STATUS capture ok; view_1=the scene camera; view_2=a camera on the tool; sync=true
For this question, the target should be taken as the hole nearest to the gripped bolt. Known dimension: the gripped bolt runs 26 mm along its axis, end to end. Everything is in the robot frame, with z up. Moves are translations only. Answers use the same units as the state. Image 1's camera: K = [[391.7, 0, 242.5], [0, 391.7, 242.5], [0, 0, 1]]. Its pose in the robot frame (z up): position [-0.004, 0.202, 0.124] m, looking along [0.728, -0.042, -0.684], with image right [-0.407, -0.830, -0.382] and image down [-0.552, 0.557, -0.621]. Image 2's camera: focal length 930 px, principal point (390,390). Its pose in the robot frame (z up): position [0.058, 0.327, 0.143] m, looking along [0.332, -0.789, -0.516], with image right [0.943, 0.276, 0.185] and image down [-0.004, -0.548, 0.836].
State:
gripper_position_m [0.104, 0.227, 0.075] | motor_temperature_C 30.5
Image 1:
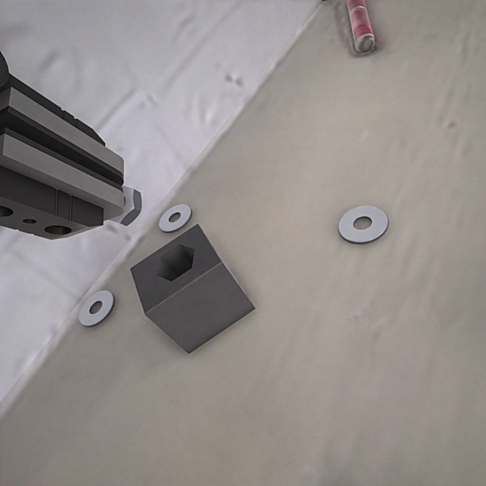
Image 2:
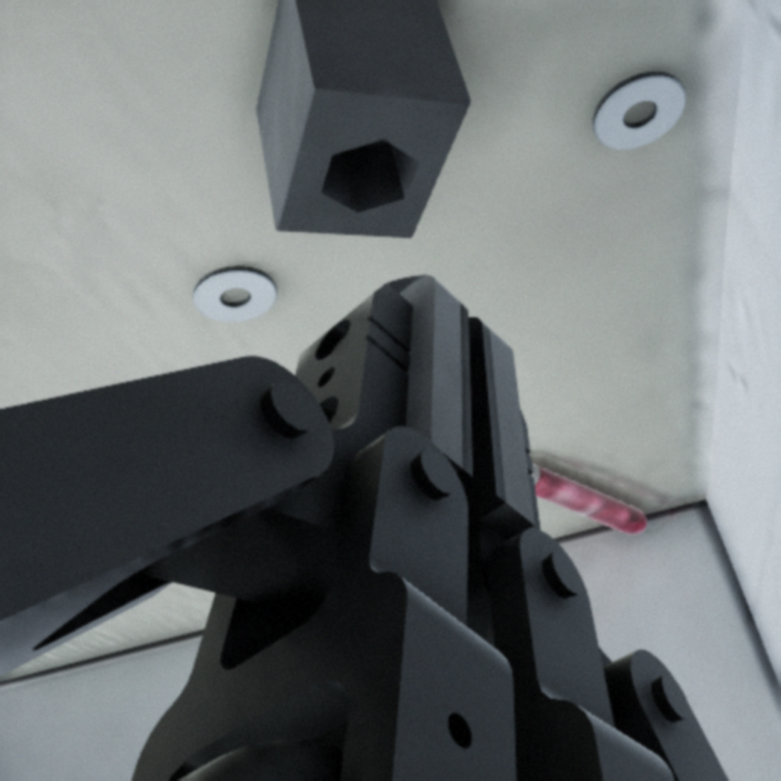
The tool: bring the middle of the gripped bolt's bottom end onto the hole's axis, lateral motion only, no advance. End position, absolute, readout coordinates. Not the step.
[0.102, 0.226, 0.075]

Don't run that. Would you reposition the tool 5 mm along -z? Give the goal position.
[0.104, 0.227, 0.070]
